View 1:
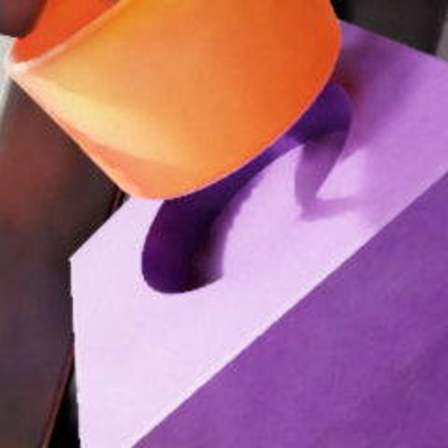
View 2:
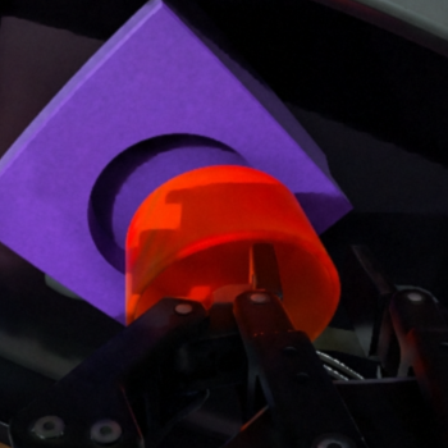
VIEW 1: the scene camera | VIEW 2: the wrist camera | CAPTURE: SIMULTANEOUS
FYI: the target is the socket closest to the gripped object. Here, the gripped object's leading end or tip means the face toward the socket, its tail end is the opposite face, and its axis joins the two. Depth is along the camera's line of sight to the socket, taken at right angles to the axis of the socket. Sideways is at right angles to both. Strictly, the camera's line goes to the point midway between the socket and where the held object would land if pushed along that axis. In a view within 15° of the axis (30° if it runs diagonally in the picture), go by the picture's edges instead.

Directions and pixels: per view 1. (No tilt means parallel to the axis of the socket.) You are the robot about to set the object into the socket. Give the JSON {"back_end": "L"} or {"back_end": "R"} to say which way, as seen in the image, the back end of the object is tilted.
{"back_end": "R"}

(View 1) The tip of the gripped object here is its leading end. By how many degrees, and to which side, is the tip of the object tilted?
6° to the left

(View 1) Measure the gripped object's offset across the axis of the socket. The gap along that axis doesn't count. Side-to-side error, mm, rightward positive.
9 mm

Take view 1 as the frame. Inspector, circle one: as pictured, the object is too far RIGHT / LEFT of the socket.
Right

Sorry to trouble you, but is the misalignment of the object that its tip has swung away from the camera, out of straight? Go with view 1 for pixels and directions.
Yes

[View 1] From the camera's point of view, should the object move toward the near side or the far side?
Toward the near side.

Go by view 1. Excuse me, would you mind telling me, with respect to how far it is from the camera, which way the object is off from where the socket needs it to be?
Too far from the camera

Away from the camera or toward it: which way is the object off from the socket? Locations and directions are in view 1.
away
